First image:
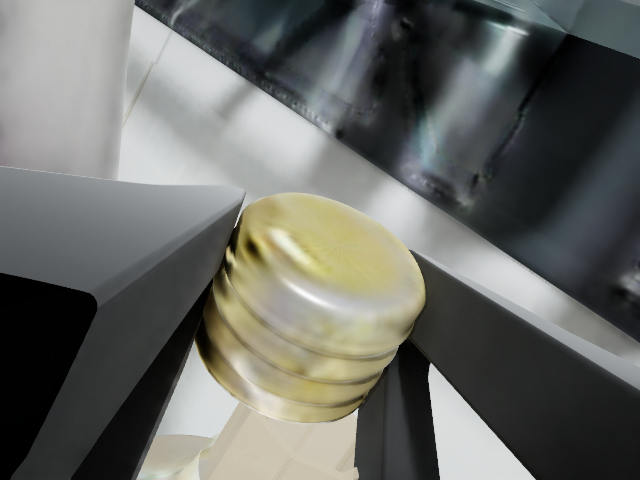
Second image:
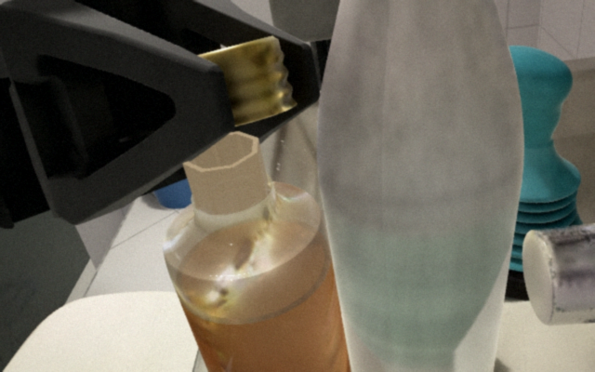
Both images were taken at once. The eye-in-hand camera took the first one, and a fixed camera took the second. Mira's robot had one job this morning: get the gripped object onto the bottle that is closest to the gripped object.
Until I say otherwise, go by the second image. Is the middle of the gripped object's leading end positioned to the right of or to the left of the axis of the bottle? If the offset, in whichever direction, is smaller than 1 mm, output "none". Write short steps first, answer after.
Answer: Bottom at (248, 116), bottle at (221, 150)
Gap along the axis ≈ 6.9 mm
Pushed straight on, it lands at (253, 139)
Its miss has a component of 33.7 px to the right
Scale that way ≈ 3.79 px/mm
Offset = 33.7 / 3.79 = 8.9 mm
Answer: right
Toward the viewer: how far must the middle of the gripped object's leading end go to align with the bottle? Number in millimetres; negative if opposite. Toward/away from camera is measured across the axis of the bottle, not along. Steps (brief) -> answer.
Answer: The second image: bottom at (248, 116), bottle at (221, 150)
The first image: bottom at (286, 344), bottle at (314, 421)
Let g be the gap along the axis, d the offset away from the second image's camera, and s the offset to the right in the second image
s ≈ 8.9 mm
In the second image it looks 6.8 mm out along the axis: 0.89 g + 0.46 d - 0.02 s = 6.8
In the first image it looks 6.1 mm out along the axis: 0.88 g - 0.47 d + 0.1 s = 6.1
Solving: g = 6.9 mm, d = 1.8 mm
Answer: 1.8
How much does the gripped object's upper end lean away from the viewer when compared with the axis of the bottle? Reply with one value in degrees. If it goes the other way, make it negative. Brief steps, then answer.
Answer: If it were straight, the gripped object would be seen about 66° from end-on
It's seen about 83° from end-on
Its upper end leans 83 - 66 = 17° away from the viewer, so its bottom points toward the viewer
Answer: 17
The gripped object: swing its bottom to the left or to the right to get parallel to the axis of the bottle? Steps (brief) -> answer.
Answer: Bottom at (248, 116)
10 mm back along its center line: (237, 78)
If it were straight, that would be at (239, 80)
The difference has a component of 1.4 px to the left
At about 3.96 px/mm, that's 1.4 / 3.96 = 0.4 mm
Its upper end leans asin(0.4 / 10) = 2° that way, so its bottom points to the right
Answer: left
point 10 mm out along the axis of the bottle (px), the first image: (351, 365)
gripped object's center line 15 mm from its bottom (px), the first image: (327, 263)
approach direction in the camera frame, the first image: [-0.50, 0.83, 0.23]
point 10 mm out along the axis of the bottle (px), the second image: (212, 116)
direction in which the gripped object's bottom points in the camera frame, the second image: [0.24, 0.93, 0.26]
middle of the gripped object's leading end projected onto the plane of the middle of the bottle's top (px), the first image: (262, 382)
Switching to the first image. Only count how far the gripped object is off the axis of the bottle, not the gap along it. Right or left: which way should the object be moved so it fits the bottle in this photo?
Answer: right
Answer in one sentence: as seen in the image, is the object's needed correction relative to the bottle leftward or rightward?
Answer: Its needed correction is rightward.
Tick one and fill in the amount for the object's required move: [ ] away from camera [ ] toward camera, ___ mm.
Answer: Toward camera, 0.6 mm
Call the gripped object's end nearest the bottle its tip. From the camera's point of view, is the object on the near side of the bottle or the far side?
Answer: The far side.
